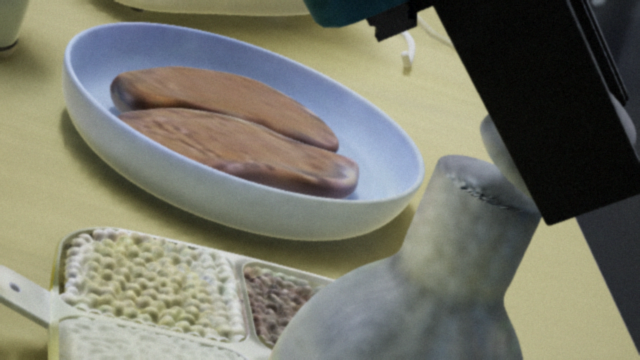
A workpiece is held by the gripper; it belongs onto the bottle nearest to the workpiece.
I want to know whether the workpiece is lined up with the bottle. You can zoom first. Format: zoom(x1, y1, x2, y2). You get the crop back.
zoom(390, 60, 640, 310)
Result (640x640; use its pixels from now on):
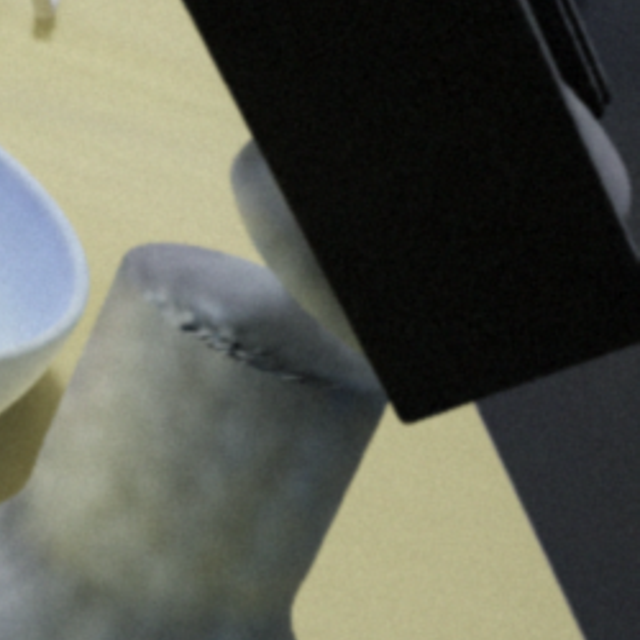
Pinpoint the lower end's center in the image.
[346, 270]
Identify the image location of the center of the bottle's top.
[261, 316]
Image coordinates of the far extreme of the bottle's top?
[282, 273]
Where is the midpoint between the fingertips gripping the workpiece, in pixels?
[506, 242]
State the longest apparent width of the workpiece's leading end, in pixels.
320 px
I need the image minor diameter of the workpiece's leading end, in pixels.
122 px
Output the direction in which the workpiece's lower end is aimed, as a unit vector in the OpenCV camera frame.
[-0.58, 0.66, 0.48]
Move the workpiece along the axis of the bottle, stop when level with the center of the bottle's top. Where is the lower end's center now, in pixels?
[320, 326]
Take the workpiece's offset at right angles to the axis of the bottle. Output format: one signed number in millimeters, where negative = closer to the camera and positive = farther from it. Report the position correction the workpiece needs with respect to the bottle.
-4.2
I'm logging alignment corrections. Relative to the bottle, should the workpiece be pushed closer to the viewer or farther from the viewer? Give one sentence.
It should be pushed closer to the viewer.
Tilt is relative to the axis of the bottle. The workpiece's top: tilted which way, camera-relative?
Toward the camera.
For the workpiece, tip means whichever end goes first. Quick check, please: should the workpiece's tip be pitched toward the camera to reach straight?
Yes
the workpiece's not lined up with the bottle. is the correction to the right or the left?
to the left
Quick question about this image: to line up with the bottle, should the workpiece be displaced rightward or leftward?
It should be displaced leftward.
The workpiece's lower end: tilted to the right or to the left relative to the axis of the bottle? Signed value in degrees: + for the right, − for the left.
-18
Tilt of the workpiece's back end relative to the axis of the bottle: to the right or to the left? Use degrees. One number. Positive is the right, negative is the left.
18
